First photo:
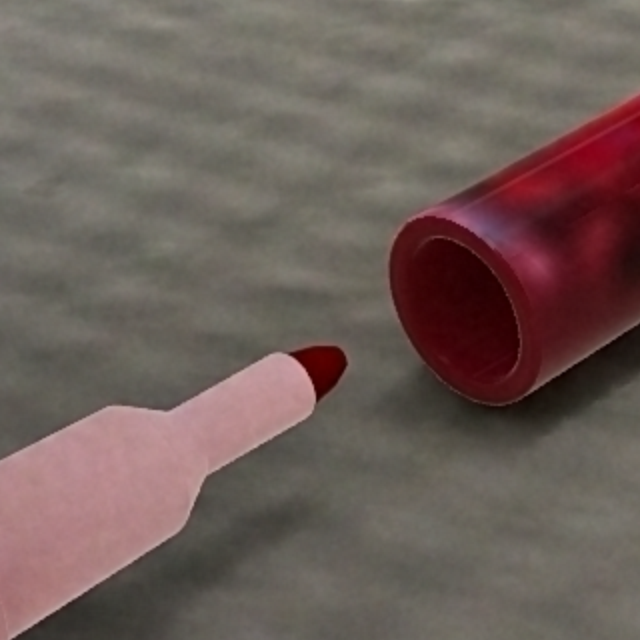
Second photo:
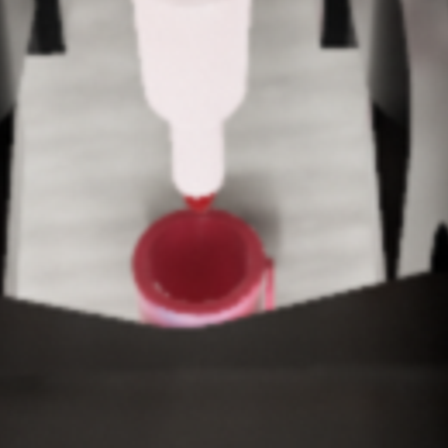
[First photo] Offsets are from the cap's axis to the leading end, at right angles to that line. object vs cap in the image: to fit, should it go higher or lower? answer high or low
low

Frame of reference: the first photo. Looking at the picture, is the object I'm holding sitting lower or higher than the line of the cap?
higher
